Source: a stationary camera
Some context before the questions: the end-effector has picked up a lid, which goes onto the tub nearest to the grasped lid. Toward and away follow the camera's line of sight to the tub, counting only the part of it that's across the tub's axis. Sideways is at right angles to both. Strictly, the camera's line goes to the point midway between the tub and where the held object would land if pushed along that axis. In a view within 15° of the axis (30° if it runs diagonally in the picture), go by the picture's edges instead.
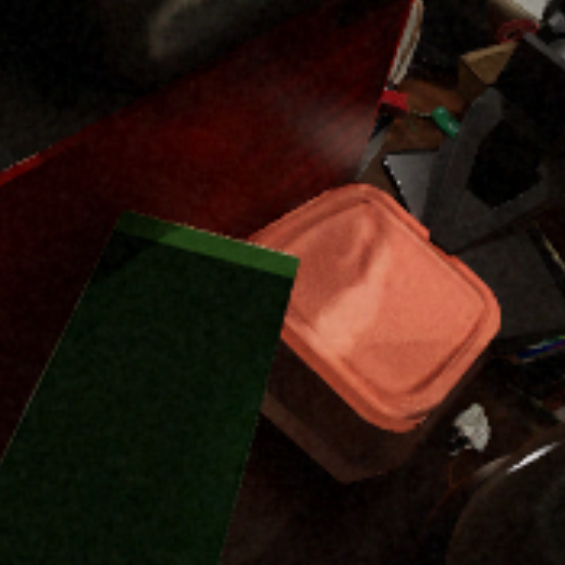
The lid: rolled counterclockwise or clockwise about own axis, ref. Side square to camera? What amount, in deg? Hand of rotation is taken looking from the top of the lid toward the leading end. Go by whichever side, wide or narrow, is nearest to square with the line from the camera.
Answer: 7.3° clockwise
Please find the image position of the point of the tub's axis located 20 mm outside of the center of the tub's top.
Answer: [375, 319]
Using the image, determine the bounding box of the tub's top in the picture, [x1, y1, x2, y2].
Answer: [208, 223, 504, 494]
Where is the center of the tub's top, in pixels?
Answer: [364, 342]
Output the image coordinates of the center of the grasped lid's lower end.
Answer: [373, 296]
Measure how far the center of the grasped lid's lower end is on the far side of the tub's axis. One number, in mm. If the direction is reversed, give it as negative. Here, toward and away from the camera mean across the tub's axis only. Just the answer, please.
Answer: 12.7
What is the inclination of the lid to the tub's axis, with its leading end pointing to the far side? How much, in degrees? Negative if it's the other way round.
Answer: -9.8
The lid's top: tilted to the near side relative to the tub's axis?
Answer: no
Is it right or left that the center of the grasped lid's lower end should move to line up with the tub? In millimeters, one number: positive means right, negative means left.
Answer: 5.2
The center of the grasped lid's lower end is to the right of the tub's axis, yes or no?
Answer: no
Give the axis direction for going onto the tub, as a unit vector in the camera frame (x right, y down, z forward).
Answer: [-0.21, 0.51, 0.83]
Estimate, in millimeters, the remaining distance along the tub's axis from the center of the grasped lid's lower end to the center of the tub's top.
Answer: Can't tell exactly at this size: probably 1 to 32 mm. A closer look would help.
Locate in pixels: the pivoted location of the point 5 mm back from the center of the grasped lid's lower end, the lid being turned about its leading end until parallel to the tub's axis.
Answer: [376, 290]
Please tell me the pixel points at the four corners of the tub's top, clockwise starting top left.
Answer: [208, 341], [351, 223], [504, 343], [381, 494]
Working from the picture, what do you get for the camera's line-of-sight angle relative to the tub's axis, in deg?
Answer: 33.1
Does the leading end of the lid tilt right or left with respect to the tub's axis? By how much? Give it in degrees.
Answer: 10.0° left
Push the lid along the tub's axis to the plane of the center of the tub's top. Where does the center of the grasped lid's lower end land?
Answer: [364, 317]
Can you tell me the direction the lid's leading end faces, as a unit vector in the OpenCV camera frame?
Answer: [-0.42, 0.55, 0.72]
